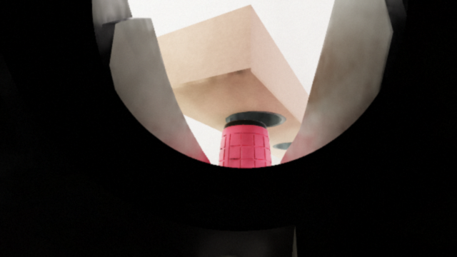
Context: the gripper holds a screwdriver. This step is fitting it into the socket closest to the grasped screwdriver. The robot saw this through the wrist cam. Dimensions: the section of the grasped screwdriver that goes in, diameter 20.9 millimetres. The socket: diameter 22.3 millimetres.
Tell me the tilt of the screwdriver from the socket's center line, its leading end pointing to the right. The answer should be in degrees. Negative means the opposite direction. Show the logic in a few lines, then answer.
Leading end at (245, 123)
10 mm back along its center line: (245, 146)
If it were straight, that would be at (245, 146)
The difference has a component of 0.0 px to the right
At about 2.44 px/mm, that's 0.0 / 2.44 = 0.0 mm
Its tail end leans asin(0.0 / 10) = 0° that way
=> 0
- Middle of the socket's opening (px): (255, 120)
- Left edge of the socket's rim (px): (229, 120)
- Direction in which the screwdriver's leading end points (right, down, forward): [0.02, -0.96, 0.28]
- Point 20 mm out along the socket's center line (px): (255, 167)
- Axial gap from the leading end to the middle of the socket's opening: 2.1 mm
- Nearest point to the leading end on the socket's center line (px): (255, 125)
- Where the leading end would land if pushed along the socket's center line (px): (245, 118)
